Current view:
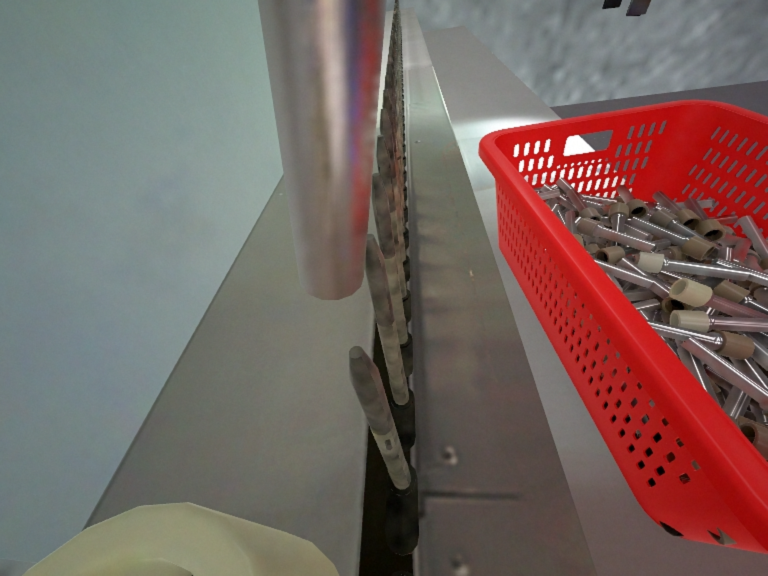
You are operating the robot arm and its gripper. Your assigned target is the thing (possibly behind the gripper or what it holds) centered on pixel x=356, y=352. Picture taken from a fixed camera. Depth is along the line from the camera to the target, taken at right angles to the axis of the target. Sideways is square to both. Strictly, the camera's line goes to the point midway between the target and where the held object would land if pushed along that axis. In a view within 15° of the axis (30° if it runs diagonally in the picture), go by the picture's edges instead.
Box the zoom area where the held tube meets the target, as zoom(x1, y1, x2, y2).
zoom(170, 140, 490, 460)
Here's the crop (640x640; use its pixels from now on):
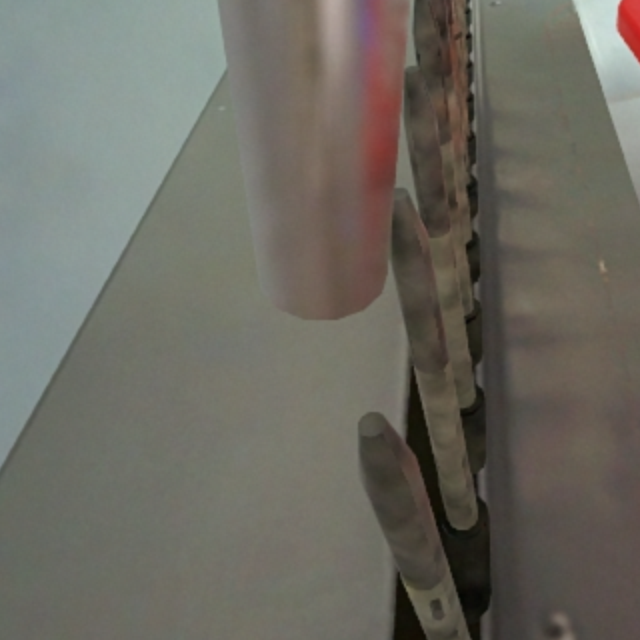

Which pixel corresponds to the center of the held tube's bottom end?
(323, 271)

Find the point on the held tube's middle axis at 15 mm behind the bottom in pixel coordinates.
(319, 135)

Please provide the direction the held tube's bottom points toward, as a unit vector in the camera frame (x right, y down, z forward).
[-0.11, 0.66, 0.74]

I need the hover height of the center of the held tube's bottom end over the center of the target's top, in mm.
31.3

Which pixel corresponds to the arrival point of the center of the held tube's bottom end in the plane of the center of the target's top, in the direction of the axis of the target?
(382, 441)

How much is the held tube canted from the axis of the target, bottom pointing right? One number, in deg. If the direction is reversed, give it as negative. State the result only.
-12

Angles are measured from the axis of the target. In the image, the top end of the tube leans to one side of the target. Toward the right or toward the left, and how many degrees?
Toward the right, 12°

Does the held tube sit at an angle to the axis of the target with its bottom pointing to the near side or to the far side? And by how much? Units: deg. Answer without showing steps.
7° to the far side

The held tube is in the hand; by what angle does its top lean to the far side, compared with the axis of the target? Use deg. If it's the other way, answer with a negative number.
-7
